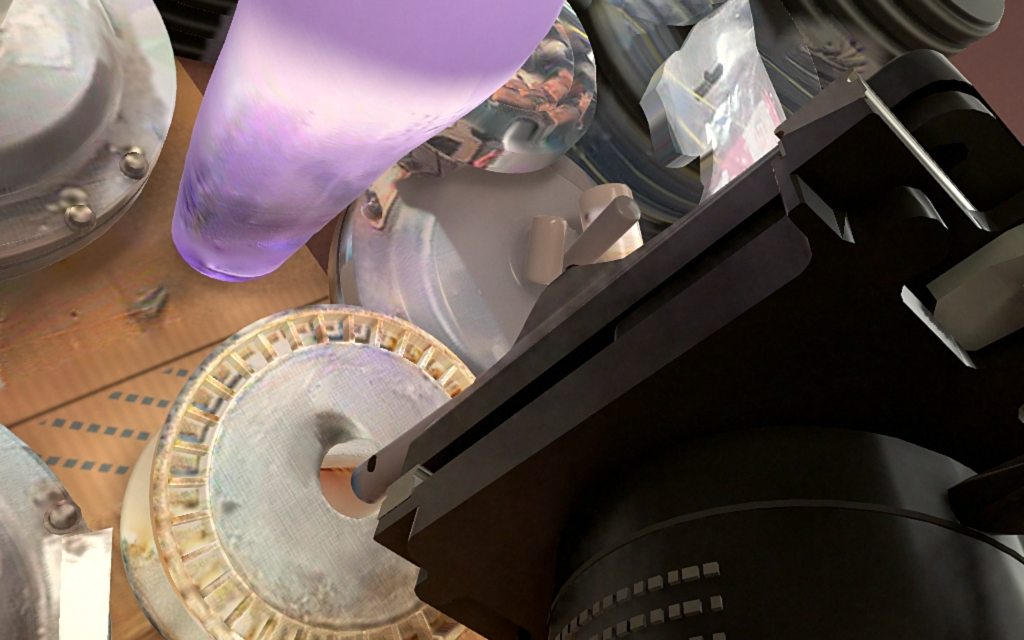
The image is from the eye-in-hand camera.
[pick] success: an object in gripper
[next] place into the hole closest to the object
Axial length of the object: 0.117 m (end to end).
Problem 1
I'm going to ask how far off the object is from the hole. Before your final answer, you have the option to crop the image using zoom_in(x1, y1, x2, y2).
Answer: zoom_in(280, 410, 440, 570)
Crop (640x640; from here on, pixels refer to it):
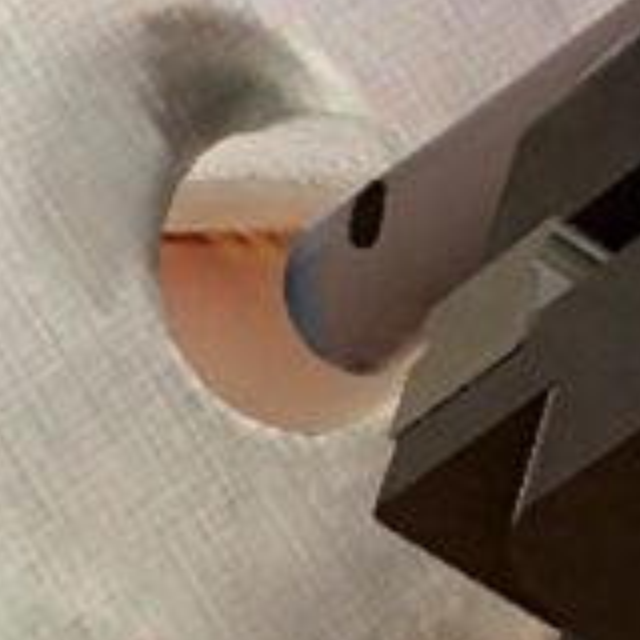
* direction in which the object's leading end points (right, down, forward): [-0.62, 0.48, 0.61]
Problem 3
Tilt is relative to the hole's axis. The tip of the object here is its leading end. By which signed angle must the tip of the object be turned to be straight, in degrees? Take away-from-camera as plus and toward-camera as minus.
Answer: +12°
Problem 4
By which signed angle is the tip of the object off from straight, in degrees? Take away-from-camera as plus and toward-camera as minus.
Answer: -12°
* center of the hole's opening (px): [315, 269]
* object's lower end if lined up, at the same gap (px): [329, 262]
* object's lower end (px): [355, 297]
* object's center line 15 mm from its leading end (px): [449, 232]
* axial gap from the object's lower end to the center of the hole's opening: 3.2 mm
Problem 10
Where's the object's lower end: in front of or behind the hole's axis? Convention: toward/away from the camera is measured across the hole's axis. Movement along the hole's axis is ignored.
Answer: behind
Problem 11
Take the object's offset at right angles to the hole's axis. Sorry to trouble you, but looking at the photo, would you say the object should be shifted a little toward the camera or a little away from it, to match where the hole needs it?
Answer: toward
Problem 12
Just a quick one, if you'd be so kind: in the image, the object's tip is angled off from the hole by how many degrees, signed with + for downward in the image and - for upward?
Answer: +5°
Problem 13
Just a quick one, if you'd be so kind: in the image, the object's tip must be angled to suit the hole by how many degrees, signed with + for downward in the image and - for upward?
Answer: -5°
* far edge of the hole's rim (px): [449, 204]
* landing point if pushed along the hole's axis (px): [340, 304]
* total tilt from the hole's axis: 13°
